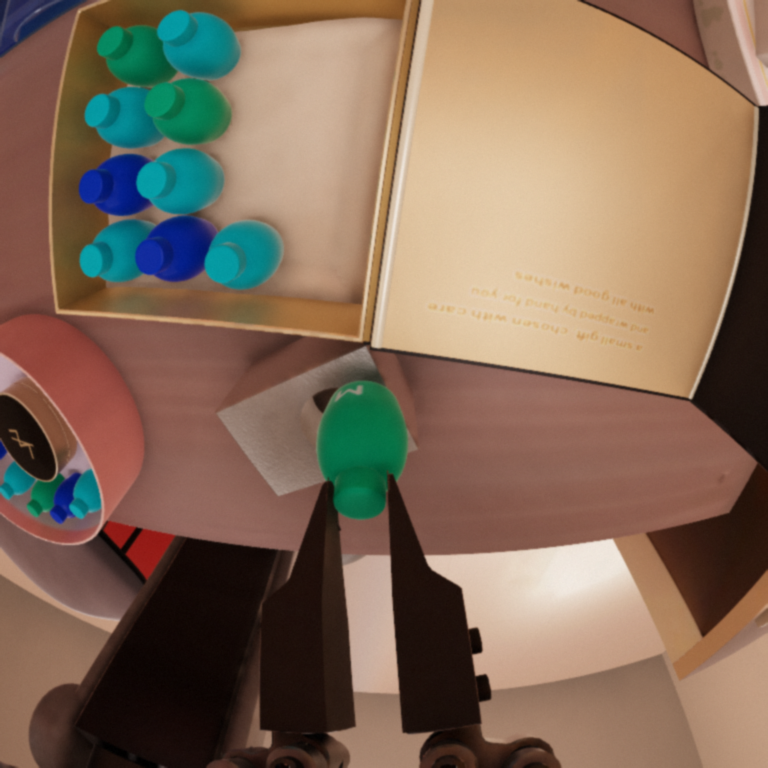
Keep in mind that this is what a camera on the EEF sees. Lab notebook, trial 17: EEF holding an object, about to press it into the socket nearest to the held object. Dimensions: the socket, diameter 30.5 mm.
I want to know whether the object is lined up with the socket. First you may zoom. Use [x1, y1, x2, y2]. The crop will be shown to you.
[230, 270, 520, 560]
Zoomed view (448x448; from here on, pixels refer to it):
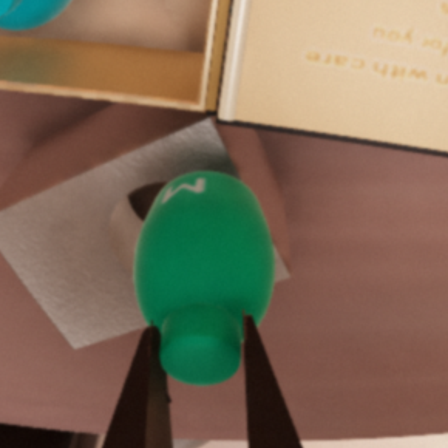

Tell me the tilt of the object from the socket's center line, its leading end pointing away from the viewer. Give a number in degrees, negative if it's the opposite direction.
-5

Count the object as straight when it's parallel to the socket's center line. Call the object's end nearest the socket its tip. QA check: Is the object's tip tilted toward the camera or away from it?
The tip is tilted 5° toward the camera.

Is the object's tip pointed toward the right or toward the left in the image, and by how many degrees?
Toward the left, 2°

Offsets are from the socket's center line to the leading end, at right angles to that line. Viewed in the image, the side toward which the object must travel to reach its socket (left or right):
Left

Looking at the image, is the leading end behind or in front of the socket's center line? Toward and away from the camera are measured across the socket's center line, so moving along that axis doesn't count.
In front

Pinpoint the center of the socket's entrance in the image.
(170, 238)

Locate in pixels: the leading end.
(207, 214)

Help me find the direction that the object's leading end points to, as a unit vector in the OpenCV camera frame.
[-0.01, -0.53, 0.85]

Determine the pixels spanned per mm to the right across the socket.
4.2

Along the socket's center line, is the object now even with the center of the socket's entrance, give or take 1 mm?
No

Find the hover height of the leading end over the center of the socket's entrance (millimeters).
10

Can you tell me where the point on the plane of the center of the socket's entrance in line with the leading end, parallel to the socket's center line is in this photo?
(209, 192)

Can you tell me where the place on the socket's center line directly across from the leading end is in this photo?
(166, 262)

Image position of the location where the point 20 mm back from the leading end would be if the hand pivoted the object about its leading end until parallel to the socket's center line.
(201, 268)
